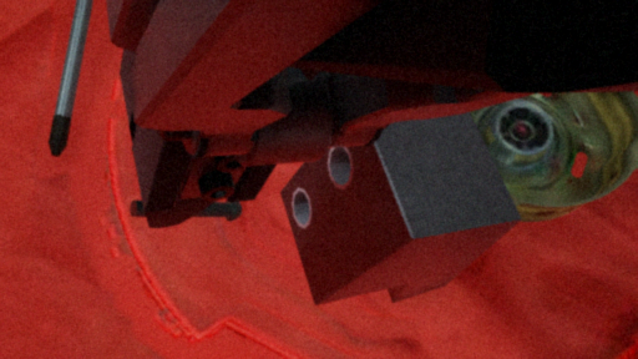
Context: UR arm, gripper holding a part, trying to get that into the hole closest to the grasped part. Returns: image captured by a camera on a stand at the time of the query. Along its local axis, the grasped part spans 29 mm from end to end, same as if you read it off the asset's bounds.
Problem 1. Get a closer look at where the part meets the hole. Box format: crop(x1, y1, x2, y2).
crop(170, 120, 340, 290)
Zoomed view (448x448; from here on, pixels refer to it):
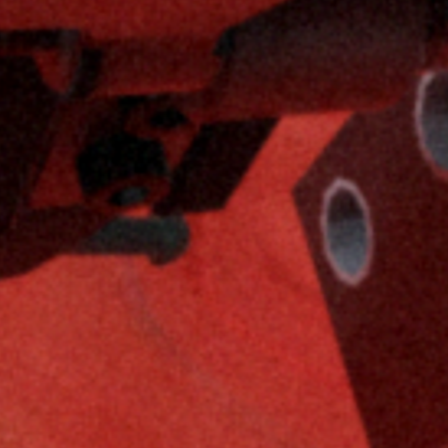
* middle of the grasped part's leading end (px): x=179, y=236
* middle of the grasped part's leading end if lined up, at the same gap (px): x=182, y=252
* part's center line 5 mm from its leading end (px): x=137, y=236
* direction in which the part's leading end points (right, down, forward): [0.73, 0.05, 0.68]
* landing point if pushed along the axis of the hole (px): x=342, y=217
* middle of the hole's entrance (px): x=346, y=231
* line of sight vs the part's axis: 55.9°
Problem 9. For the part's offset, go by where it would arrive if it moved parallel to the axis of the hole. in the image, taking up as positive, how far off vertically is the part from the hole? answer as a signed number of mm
+1.6 mm
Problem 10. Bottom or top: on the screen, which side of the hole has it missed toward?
top
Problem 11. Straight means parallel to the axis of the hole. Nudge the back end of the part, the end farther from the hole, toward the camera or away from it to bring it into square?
Away from it
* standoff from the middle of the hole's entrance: 19.0 mm
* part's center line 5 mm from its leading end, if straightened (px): x=132, y=242
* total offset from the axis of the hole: 1.6 mm
